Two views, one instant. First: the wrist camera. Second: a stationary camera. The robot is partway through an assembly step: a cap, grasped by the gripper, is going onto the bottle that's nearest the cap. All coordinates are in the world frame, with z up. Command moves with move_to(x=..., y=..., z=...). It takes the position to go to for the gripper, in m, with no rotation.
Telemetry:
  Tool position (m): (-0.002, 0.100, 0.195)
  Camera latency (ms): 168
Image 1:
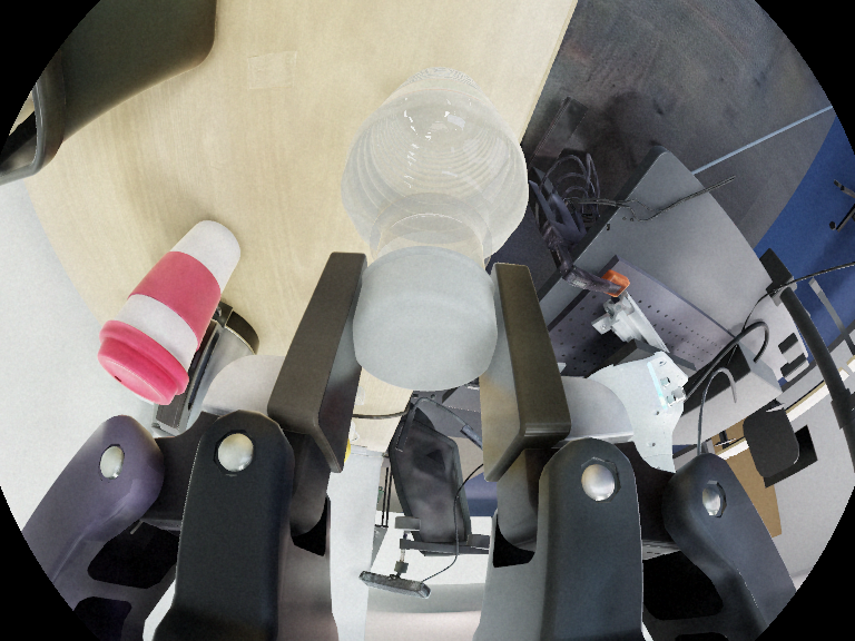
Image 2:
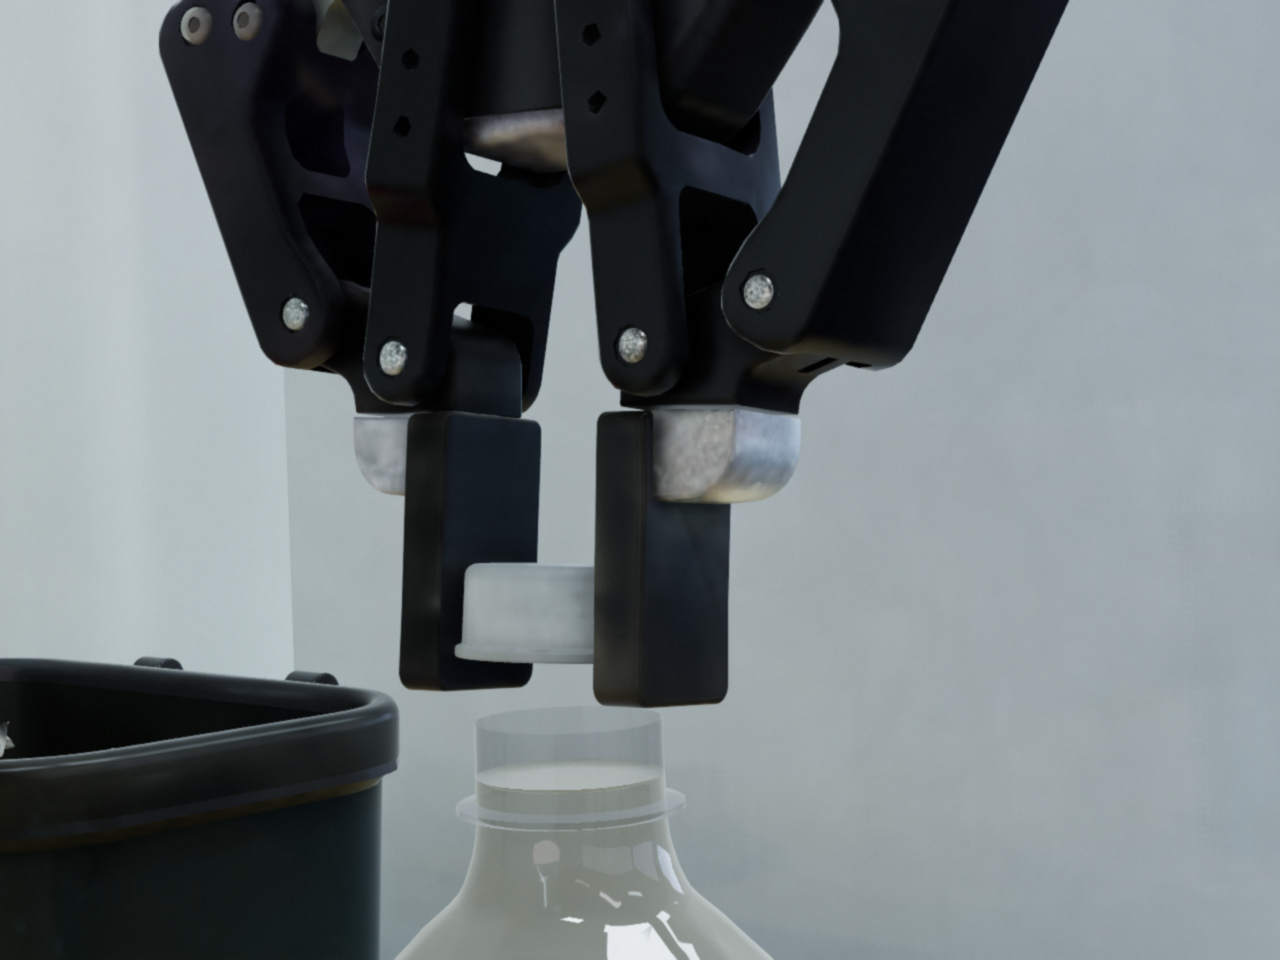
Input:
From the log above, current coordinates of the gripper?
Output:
(-0.002, 0.100, 0.195)
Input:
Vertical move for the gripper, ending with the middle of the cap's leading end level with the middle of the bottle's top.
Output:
move_to(x=-0.002, y=0.100, z=0.179)
